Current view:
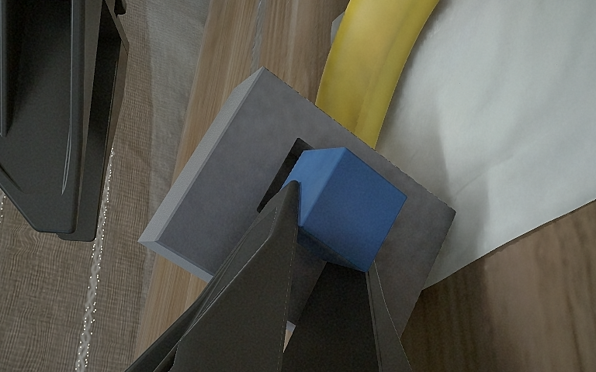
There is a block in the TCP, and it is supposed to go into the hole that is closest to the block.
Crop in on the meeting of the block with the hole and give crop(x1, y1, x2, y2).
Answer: crop(210, 110, 430, 330)
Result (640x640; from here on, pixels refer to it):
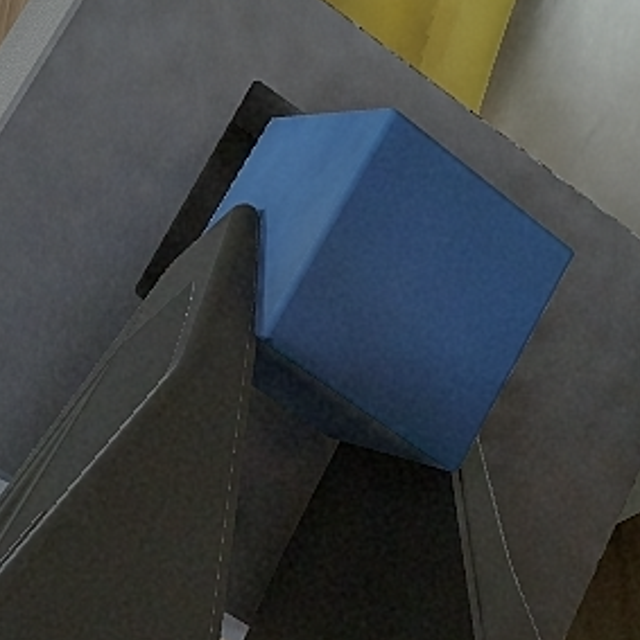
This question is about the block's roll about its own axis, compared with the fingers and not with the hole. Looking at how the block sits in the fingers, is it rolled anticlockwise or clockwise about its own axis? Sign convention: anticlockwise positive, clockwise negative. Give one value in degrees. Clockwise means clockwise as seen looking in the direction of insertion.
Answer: -1
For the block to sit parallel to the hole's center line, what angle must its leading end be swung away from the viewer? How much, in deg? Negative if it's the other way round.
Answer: 1
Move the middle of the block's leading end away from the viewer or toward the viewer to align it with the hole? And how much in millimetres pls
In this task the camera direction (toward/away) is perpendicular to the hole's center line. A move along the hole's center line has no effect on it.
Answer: away, 1 mm
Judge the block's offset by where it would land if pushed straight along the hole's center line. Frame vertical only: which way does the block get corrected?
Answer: Toward the top
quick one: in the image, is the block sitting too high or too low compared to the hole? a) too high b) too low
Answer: b
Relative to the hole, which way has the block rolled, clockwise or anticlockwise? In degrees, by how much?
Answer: 0 degrees
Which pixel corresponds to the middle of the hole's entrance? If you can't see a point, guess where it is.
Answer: (296, 251)
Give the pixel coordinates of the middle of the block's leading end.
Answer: (301, 279)
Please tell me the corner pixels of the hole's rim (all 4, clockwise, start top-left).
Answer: (255, 77), (445, 214), (336, 426), (132, 292)
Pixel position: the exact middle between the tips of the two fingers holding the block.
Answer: (320, 314)
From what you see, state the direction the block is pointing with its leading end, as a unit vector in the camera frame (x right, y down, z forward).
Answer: [-0.44, -0.02, 0.90]
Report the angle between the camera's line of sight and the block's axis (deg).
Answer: 28 degrees
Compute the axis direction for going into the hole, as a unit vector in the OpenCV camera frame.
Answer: [-0.41, 0.09, 0.91]
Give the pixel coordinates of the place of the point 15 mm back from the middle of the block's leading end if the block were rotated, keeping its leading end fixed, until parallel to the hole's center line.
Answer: (366, 270)
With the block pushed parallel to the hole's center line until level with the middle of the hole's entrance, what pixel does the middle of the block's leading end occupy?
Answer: (292, 280)
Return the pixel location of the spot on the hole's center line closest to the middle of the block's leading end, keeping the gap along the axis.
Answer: (304, 250)
